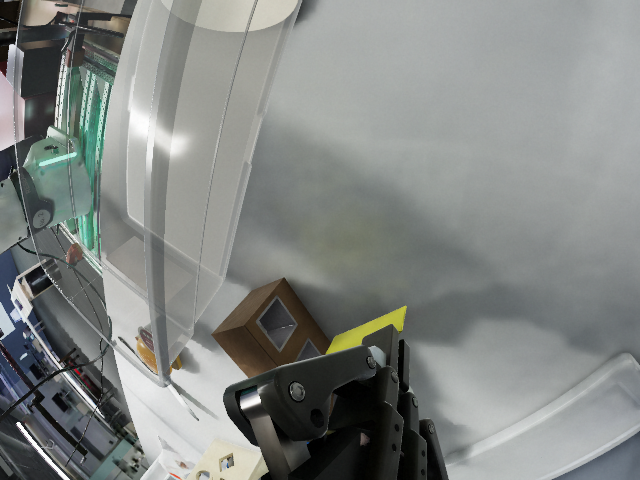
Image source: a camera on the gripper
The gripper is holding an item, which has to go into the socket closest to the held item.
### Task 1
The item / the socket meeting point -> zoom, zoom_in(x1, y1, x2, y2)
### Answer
zoom_in(240, 240, 460, 460)
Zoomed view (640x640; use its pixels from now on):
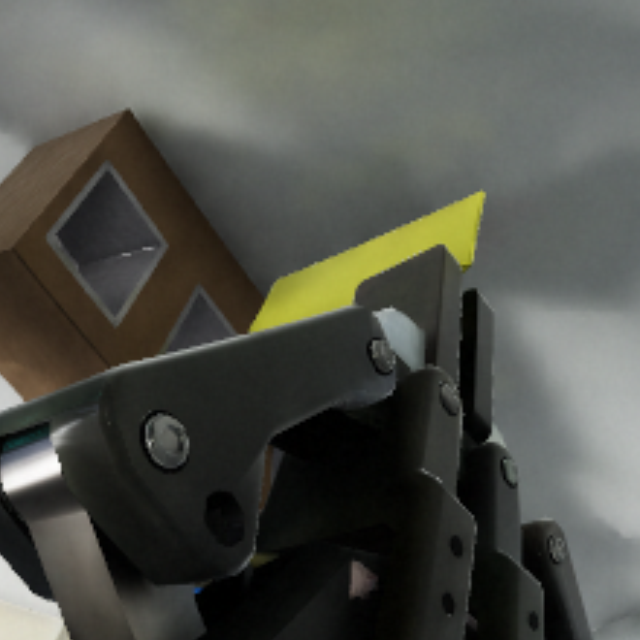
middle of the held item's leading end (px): [286, 350]
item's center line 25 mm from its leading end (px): [371, 321]
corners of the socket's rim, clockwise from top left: [199, 292], [248, 355], [212, 432], [156, 367]
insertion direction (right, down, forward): [-0.78, 0.37, 0.50]
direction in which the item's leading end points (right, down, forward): [-0.75, 0.47, 0.46]
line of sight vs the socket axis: 51 degrees
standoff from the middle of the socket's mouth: 33.4 mm
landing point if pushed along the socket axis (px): [183, 367]

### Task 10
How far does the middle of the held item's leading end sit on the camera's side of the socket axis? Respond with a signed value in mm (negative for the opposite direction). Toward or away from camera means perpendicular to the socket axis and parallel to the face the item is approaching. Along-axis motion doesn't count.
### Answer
+9.6

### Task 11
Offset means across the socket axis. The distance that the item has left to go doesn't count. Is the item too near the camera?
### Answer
Yes

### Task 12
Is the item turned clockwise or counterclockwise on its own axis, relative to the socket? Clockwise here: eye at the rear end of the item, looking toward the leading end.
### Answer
clockwise

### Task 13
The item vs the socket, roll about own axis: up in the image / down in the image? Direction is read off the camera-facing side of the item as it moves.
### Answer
up

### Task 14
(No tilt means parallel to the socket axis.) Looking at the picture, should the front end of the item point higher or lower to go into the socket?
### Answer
higher

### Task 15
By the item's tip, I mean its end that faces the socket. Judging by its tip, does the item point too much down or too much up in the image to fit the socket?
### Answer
down

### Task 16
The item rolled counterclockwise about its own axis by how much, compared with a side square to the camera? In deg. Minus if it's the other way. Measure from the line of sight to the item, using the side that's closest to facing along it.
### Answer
+31
